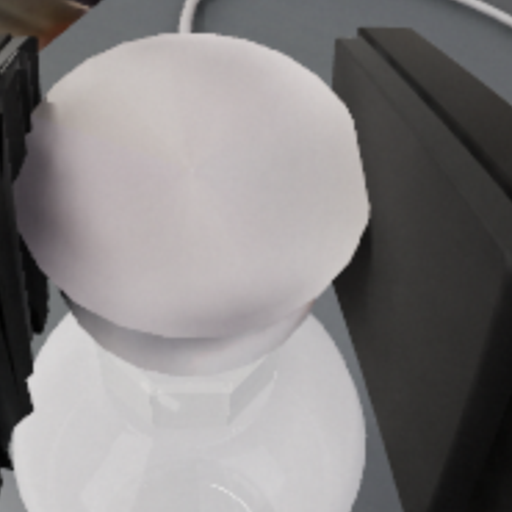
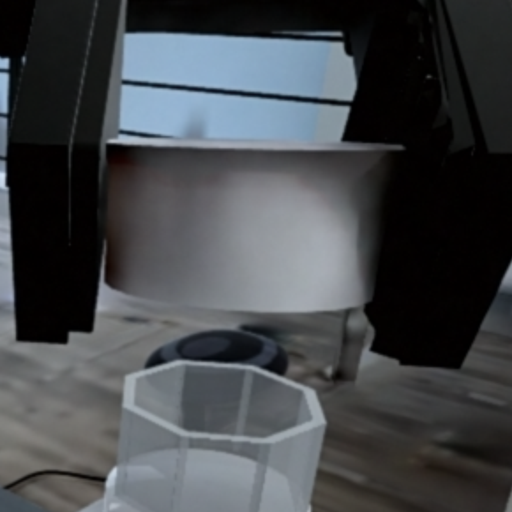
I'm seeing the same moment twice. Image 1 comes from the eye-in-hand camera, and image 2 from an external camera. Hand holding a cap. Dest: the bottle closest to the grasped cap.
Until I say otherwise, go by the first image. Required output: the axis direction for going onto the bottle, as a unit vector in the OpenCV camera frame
[0.06, 0.60, 0.79]

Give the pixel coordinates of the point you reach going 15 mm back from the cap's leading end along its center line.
[191, 172]

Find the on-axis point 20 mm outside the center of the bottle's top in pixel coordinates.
[186, 217]

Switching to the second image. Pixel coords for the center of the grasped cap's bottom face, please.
[233, 285]

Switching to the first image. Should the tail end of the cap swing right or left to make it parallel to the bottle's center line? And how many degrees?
left, 1°

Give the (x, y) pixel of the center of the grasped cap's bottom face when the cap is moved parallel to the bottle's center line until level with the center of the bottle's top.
[190, 308]

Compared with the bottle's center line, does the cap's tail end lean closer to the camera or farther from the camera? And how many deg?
closer, 7°

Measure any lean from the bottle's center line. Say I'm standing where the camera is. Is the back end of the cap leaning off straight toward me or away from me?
Toward

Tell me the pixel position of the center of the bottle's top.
[187, 307]

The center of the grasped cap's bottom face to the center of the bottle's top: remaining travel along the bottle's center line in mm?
15.0 mm

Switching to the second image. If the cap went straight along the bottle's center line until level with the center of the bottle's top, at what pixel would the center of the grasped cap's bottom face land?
[217, 397]

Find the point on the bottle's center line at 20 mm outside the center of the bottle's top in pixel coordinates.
[242, 245]

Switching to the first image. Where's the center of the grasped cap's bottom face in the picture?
[190, 244]

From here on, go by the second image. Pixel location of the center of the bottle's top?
[220, 398]

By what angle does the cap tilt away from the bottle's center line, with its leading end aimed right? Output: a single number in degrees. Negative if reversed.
1
